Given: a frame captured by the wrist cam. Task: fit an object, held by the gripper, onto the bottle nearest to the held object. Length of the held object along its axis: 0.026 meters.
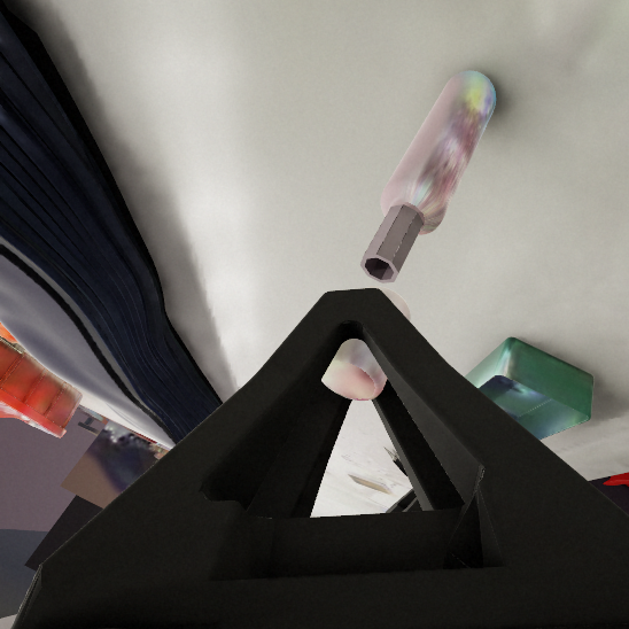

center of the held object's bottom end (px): (382, 308)
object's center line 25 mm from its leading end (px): (349, 377)
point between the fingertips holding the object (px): (355, 320)
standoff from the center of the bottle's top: 16.6 mm
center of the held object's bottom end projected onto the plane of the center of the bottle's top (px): (403, 265)
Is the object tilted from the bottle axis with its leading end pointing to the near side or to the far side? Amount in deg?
far side, 12°
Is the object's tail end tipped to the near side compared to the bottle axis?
yes
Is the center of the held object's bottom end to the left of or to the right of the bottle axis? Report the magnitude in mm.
right, 6.0 mm
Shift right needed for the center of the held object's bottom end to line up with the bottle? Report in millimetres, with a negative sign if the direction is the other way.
-6.0
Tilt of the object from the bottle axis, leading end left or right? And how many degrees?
0°
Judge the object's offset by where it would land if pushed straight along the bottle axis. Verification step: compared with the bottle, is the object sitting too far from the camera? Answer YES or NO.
NO
